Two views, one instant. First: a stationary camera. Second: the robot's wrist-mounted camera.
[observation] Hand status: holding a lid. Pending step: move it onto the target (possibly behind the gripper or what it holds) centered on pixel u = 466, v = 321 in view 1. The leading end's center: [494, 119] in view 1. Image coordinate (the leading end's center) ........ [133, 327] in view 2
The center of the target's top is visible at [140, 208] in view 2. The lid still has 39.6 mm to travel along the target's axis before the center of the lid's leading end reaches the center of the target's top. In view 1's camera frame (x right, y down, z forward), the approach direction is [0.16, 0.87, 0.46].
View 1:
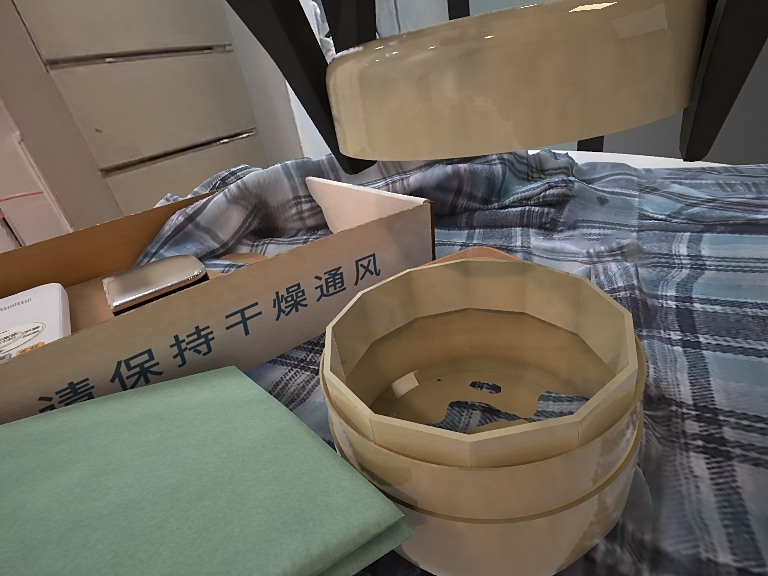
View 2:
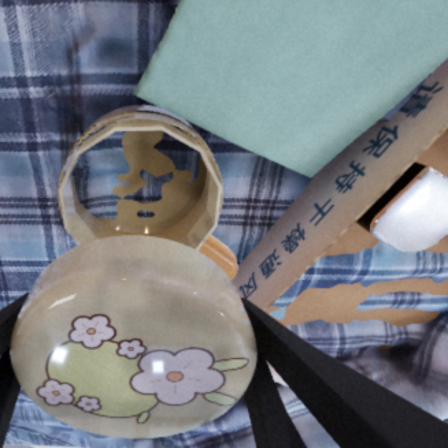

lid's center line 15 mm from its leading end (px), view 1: [492, 46]
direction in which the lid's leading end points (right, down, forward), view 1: [0.17, 0.87, 0.47]
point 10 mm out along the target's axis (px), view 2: [140, 219]
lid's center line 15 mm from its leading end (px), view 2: [132, 364]
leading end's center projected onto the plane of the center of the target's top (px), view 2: [135, 261]
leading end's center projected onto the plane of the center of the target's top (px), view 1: [499, 269]
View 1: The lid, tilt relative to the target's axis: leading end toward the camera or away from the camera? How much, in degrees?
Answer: 1° away
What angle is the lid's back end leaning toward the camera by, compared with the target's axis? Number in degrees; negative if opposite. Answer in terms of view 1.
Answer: 1
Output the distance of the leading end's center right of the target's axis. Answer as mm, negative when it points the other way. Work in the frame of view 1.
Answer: 9.0
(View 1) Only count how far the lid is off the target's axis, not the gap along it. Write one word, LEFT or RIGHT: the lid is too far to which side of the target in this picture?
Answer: RIGHT
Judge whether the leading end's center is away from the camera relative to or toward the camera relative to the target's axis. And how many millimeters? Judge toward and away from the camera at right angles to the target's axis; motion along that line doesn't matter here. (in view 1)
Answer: 25.8 mm away
